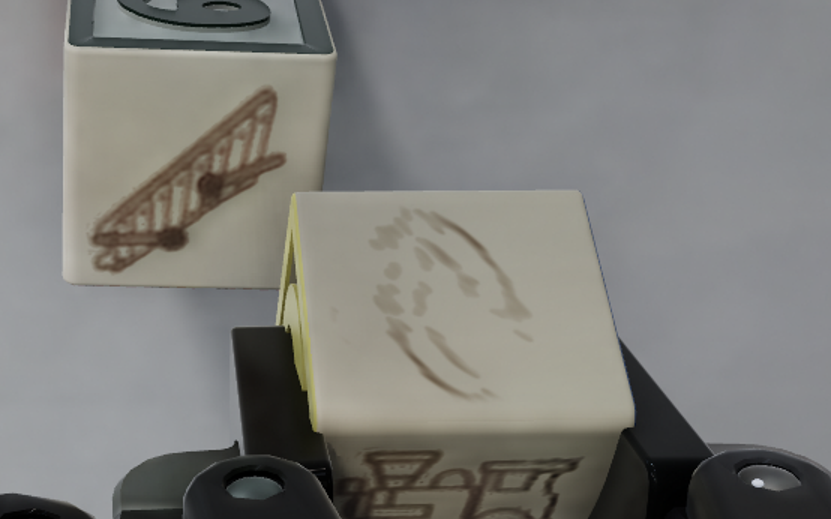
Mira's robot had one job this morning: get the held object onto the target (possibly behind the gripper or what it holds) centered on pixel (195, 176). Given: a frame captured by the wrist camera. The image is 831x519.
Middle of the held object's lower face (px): [417, 268]
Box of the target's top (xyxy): [61, 45, 339, 294]
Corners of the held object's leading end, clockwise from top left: [291, 184], [581, 182], [526, 341], [272, 344]
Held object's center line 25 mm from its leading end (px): [447, 465]
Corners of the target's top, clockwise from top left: [64, 45], [339, 55], [313, 294], [61, 288]
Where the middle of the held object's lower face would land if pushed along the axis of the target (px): [400, 215]
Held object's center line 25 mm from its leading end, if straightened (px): [459, 403]
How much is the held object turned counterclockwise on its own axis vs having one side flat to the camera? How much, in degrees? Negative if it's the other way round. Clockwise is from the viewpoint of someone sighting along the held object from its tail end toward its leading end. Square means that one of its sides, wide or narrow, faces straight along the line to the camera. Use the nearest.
-14
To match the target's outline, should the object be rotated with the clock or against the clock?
with
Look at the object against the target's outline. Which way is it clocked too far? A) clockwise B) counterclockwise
B
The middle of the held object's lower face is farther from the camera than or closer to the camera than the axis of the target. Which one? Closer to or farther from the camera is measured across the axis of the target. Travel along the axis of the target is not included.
Farther
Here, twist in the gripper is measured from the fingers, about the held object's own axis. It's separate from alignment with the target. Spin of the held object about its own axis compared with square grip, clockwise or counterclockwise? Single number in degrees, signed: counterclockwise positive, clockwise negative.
-1
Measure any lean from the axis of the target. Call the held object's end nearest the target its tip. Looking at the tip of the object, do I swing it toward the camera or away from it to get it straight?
Away
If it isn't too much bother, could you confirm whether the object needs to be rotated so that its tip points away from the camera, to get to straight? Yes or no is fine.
Yes
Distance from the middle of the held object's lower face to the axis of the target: 25 mm
